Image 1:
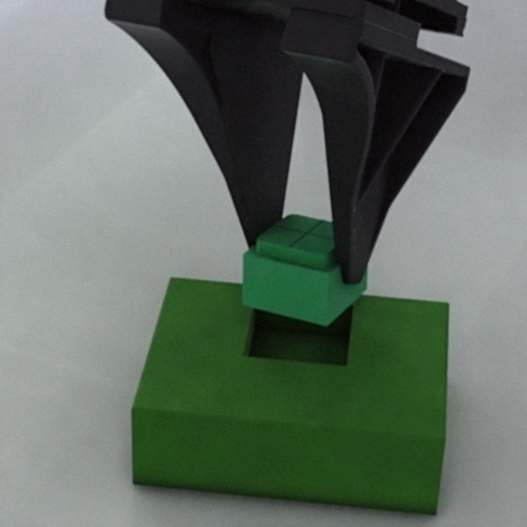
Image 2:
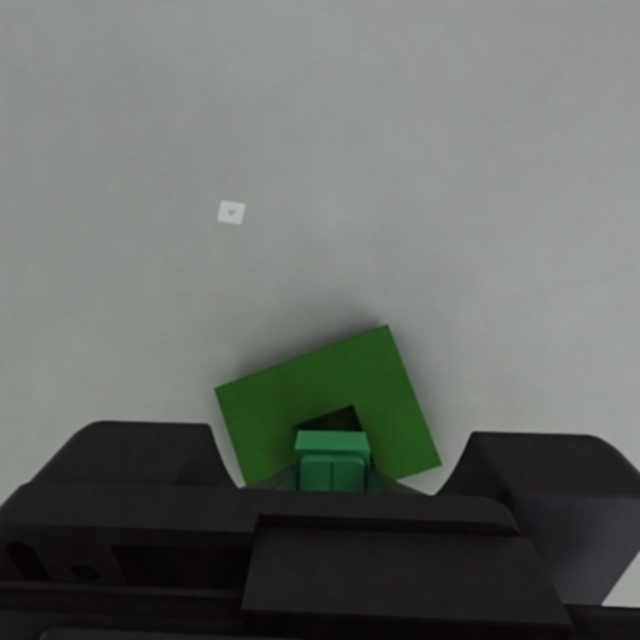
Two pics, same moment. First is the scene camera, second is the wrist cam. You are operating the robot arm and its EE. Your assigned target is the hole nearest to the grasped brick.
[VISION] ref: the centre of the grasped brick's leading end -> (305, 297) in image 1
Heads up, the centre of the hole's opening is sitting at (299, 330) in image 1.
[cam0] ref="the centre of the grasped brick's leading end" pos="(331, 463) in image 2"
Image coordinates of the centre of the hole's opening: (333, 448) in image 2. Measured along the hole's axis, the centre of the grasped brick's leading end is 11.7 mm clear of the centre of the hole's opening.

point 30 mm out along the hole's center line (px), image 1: (303, 257)
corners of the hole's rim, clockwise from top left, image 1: (255, 296), (353, 305), (346, 366), (242, 356)
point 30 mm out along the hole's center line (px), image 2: (327, 470)
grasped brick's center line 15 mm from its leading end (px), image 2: (331, 480)
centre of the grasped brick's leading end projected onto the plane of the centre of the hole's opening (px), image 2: (333, 454)
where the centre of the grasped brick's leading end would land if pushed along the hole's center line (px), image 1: (303, 324)
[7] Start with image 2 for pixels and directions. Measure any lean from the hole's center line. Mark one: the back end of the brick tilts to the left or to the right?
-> right
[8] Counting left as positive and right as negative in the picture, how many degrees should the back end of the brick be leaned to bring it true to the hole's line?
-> 7°
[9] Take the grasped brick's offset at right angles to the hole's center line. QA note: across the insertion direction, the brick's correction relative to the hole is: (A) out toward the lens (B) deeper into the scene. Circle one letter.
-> A
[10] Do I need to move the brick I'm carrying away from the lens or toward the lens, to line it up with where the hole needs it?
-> I need to move it toward the lens.
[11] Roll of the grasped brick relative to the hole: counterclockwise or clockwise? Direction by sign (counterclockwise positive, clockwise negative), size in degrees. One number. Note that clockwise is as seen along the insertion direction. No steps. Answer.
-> -22
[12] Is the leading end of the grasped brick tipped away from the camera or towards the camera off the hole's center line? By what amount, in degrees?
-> towards, 6°
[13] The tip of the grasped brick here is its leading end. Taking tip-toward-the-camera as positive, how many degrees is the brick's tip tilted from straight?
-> 6 degrees
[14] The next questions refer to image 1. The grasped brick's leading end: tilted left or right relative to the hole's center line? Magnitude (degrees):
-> right, 2°
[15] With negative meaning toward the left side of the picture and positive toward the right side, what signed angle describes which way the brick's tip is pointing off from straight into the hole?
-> +2°
